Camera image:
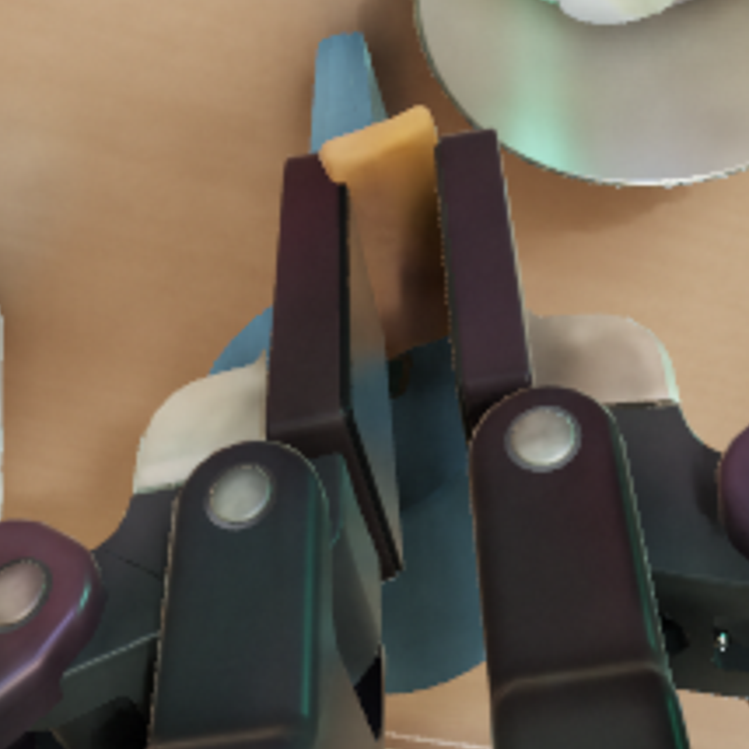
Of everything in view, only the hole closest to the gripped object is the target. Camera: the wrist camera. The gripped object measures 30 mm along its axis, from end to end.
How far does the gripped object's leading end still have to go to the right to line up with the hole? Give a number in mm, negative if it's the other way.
-9.5

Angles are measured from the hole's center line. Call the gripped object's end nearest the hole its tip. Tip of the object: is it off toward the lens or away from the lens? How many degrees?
Toward the lens, 3°

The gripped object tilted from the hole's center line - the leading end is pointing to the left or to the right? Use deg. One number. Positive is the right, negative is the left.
-5

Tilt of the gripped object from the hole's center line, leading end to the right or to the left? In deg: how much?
5° left
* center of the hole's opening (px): (348, 388)
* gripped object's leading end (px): (420, 341)
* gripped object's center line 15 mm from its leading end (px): (400, 239)
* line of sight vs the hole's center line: 43°
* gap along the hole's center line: 4.4 mm
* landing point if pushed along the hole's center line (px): (428, 366)
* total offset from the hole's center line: 9.6 mm
